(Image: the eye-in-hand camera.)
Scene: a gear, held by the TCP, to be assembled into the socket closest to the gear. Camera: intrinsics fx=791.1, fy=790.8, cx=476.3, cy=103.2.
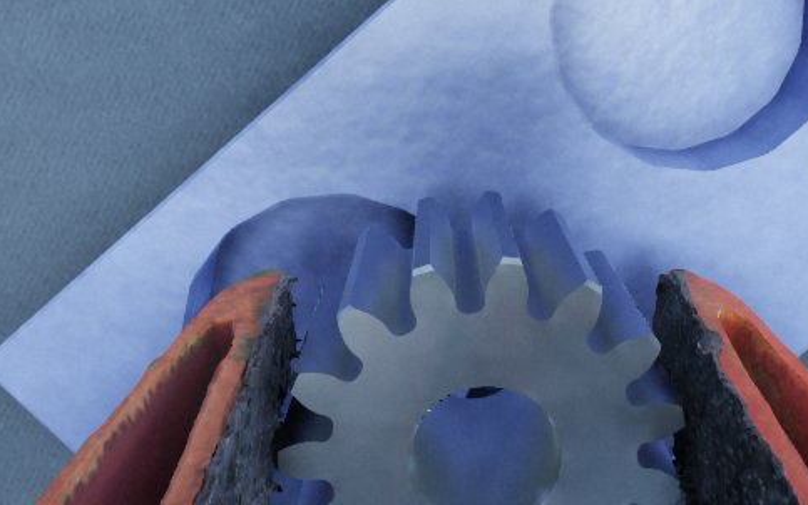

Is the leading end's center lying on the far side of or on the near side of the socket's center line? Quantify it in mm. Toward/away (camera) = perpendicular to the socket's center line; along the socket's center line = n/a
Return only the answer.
Near side, 6 mm
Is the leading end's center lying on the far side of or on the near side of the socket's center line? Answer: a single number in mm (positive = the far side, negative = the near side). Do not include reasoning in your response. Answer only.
-6
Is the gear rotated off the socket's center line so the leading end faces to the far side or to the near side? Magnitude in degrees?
0°
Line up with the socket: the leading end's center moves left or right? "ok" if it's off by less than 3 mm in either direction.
Left
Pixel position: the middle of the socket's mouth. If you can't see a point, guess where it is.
[333, 338]
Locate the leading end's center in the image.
[472, 344]
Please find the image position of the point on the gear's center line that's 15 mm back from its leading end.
[479, 404]
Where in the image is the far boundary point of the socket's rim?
[323, 475]
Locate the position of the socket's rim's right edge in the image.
[482, 348]
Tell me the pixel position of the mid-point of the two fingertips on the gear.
[476, 338]
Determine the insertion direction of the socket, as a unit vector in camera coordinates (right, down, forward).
[-0.06, -0.15, 0.99]
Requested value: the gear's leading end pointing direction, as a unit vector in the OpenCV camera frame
[-0.05, -0.16, 0.99]
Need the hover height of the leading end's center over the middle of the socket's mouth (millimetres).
12 mm
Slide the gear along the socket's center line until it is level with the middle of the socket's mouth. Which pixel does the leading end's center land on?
[468, 308]
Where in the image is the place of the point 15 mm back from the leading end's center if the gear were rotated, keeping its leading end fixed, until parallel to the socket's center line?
[479, 403]
